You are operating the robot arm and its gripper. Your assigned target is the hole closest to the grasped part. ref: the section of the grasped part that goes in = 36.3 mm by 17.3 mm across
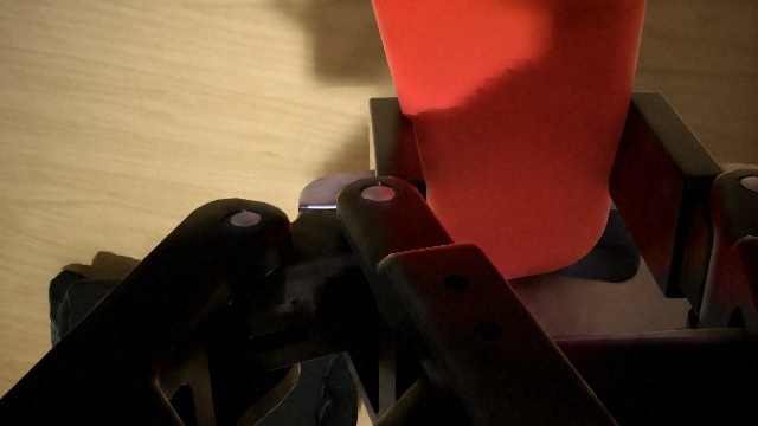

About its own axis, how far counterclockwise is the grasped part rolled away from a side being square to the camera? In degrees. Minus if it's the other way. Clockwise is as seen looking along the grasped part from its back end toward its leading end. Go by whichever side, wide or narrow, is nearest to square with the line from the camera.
9
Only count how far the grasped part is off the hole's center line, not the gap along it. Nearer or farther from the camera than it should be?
nearer
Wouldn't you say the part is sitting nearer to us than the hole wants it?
Yes
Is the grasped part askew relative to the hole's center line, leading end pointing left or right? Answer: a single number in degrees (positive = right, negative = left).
1
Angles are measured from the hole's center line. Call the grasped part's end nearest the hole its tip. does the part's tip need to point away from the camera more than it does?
no
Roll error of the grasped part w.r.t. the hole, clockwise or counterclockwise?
counterclockwise
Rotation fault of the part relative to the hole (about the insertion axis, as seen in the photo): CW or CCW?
CCW
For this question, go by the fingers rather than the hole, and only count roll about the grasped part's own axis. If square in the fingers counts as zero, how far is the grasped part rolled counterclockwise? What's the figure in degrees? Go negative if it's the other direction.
5
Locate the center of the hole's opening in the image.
[556, 237]
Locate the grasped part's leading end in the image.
[522, 251]
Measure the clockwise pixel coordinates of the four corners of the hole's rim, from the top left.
[482, 193], [645, 213], [637, 286], [466, 262]
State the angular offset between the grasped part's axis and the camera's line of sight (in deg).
29°
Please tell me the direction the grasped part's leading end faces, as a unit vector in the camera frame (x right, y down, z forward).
[0.16, 0.53, 0.83]
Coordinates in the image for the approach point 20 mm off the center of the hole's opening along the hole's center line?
[558, 187]
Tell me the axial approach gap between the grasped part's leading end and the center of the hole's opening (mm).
1.4 mm
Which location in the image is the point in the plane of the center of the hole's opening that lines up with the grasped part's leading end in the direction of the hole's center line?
[522, 254]
